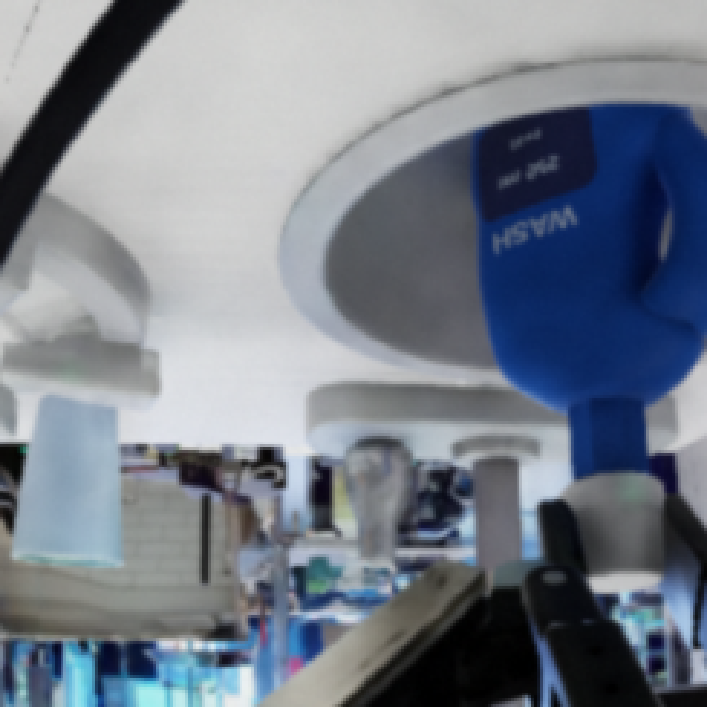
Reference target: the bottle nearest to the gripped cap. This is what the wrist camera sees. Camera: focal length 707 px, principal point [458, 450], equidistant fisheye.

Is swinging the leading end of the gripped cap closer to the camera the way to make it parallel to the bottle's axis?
yes
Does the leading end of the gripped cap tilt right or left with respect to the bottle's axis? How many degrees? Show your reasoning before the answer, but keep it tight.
Leading end at [611, 491]
20 mm back along its center line: [617, 571]
If it were straight, that would be at [616, 574]
The difference has a component of 1.1 px right
At about 4.23 px/mm, that's 1.1 / 4.23 = 0.3 mm
Its back end leans asin(0.3 / 20) = 1° that way, so its leading end points left
Final answer: left, 1 deg
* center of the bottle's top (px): [612, 479]
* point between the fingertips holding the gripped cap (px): [609, 530]
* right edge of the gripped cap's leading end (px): [663, 486]
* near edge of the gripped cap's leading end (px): [609, 472]
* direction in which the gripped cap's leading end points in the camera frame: [-0.01, -0.92, 0.40]
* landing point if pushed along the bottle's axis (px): [610, 478]
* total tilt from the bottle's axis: 10 deg
